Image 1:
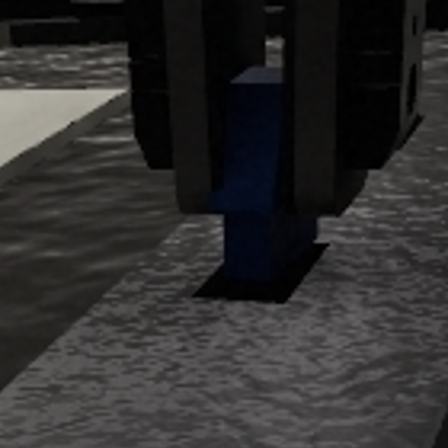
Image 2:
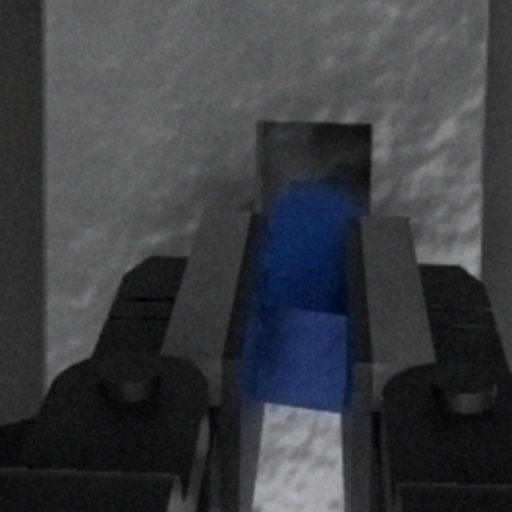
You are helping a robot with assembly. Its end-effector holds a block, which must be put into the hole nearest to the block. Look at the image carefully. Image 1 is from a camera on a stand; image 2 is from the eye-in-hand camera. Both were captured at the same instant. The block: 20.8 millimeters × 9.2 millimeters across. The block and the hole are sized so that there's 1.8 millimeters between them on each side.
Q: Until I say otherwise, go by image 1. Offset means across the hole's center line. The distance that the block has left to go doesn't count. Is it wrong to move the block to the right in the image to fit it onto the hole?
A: Yes
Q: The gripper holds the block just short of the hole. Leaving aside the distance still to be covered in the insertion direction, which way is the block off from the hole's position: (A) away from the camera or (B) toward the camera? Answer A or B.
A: A
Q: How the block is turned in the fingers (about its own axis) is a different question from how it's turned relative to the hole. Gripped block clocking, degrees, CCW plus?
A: -7.0°
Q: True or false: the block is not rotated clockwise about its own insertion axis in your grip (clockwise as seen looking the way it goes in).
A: False
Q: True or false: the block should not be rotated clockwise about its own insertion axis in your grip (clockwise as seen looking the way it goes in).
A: True
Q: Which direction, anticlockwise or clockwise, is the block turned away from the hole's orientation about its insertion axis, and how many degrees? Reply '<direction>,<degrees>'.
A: clockwise,7.0
